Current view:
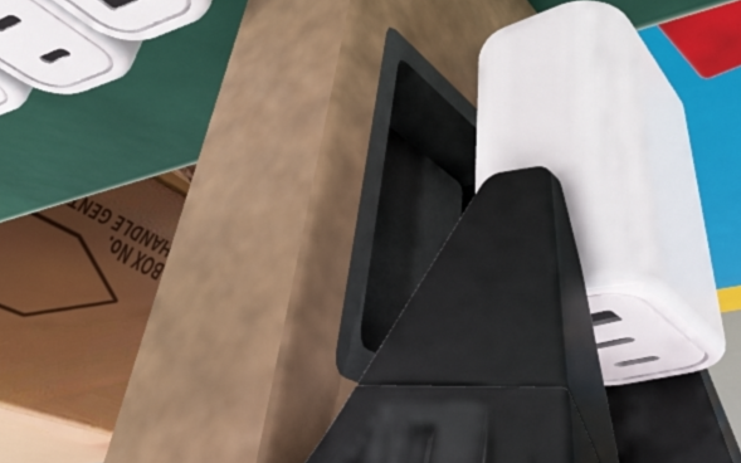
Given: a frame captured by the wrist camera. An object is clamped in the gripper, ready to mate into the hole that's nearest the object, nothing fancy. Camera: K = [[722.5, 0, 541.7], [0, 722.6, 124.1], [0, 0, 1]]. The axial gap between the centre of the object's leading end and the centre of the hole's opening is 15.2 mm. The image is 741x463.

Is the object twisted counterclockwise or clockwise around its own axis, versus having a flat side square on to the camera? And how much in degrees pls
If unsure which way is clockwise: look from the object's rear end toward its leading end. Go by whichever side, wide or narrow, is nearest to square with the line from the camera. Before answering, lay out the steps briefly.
Across its leading end, its midline runs from (520, 105) to (524, 361)
Square to the camera, that would run from (485, 84) to (561, 360)
So it's rolled about 31° clockwise
Final answer: 31° clockwise
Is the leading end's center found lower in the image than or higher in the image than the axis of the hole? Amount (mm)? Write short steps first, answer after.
Leading end at (522, 219), hole at (458, 237)
Gap along the axis ≈ 15.2 mm
Pushed straight in, it lands at (452, 236)
Its miss has a component of 2.3 px up in the image
Scale that way ≈ 5.27 px/mm
Offset = 2.3 / 5.27 = 0.4 mm
Final answer: 0.4 mm higher
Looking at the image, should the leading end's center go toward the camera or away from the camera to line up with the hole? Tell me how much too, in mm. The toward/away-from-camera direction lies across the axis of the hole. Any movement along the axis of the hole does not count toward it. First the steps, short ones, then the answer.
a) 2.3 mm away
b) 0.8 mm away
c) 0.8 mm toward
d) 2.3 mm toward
Leading end at (522, 219), hole at (458, 237)
Gap along the axis ≈ 15.2 mm
Pushed straight in, it lands at (452, 236)
Its miss has a component of 6.3 px toward the camera
Scale that way ≈ 2.73 px/mm
Offset = 6.3 / 2.73 = 2.3 mm
Final answer: a
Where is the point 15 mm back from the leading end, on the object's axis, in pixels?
(597, 198)
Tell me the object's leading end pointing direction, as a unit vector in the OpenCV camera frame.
[-0.88, 0.30, 0.37]
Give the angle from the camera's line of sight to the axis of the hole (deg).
59
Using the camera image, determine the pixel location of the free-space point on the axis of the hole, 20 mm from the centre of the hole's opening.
(551, 214)
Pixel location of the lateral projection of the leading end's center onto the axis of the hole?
(528, 220)
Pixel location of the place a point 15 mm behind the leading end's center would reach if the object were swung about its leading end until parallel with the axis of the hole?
(597, 200)
